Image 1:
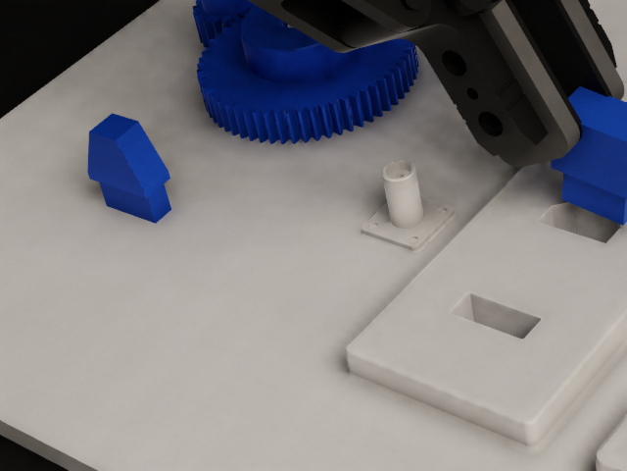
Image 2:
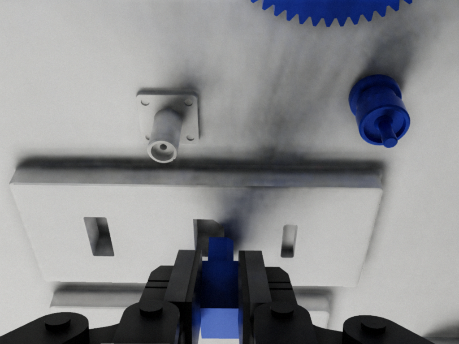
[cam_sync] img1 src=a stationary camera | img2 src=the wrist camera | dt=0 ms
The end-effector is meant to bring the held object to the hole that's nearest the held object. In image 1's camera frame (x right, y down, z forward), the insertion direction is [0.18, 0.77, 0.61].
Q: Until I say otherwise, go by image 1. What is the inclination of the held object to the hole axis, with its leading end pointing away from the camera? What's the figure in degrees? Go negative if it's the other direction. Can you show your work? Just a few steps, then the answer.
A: If it were straight, the held object would be seen about 52° from end-on
It's seen about 49° from end-on
Its tail end leans 52 - 49 = 3° closer to the camera, so its leading end points farther from the camera
Answer: 3

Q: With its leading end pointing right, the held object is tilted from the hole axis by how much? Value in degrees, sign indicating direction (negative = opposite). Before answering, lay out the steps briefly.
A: Leading end at [601, 202]
20 mm back along its center line: [605, 136]
If it were straight, that would be at [594, 133]
The difference has a component of 10.8 px right
At about 4.5 px/mm, that's 10.8 / 4.5 = 2.4 mm
Its tail end leans asin(2.4 / 20) = 7° that way, so its leading end points left
Answer: -7

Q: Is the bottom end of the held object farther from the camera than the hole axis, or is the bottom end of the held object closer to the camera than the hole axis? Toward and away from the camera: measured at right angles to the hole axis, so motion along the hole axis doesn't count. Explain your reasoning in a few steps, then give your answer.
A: Image 1: leading end at [601, 202], hole at [582, 219]
Image 2: leading end at [221, 250], hole at [209, 238]
Let g be the gap along the axis, d the offset away from image 1's camera, and s the offset to the right in image 1
s ≈ 4.7 mm
In image 1 it looks 3.4 mm out along the axis: 0.78 g + 0.62 d = 3.4
In image 2 it looks 3.8 mm out along the axis: 0.74 g - 0.41 d + 0.53 s = 3.8
Solving: g = 2.8 mm, d = 1.9 mm
Answer: farther

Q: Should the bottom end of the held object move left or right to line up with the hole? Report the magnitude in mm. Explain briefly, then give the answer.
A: Leading end at [601, 202], hole at [582, 219]
Gap along the axis ≈ 2.9 mm
Pushed straight in, it lands at [601, 212]
Its miss has a component of 20.3 px right
Scale that way ≈ 4.32 px/mm
Offset = 20.3 / 4.32 = 4.7 mm
Answer: left, 4.7 mm
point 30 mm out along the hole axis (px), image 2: [204, 314]
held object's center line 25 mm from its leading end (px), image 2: [220, 320]
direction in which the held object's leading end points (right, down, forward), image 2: [0.01, -0.75, 0.66]
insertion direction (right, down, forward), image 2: [0.02, -0.65, 0.76]
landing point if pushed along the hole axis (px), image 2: [221, 244]

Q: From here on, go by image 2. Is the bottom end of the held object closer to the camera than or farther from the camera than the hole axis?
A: farther
